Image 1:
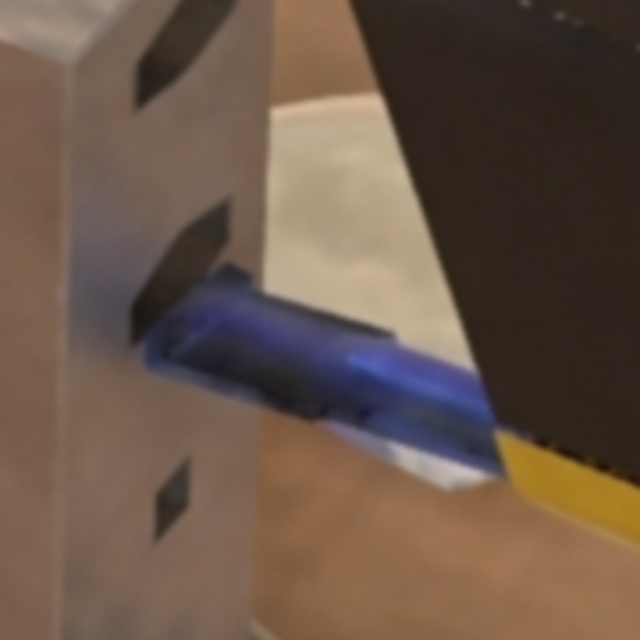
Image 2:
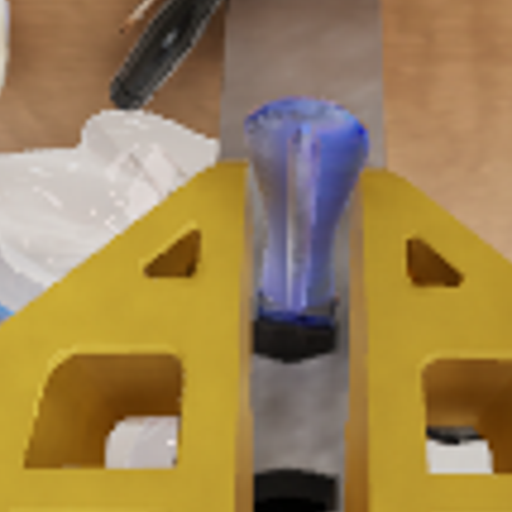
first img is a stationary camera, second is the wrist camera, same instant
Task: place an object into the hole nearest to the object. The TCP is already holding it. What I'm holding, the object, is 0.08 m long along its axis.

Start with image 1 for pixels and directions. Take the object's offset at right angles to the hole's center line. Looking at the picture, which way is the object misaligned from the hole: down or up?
Down

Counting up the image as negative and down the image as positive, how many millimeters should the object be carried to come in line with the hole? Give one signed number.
-2.7 mm

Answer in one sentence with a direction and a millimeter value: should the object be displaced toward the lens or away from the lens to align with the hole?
It should be displaced 1.5 mm toward the lens.

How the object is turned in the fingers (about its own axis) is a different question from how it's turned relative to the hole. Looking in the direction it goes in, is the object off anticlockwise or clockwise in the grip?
clockwise

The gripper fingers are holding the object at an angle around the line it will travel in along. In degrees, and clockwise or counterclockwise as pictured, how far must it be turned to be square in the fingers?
7 degrees, counterclockwise

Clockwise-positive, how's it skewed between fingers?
+7°

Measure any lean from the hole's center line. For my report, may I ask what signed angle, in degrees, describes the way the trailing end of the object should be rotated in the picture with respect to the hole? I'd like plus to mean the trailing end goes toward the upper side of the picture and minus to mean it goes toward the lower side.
-2°

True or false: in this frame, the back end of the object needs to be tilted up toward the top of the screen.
False

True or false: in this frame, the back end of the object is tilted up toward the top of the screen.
True

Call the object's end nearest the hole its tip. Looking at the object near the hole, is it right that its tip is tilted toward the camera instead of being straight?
No

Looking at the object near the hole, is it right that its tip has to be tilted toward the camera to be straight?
Yes
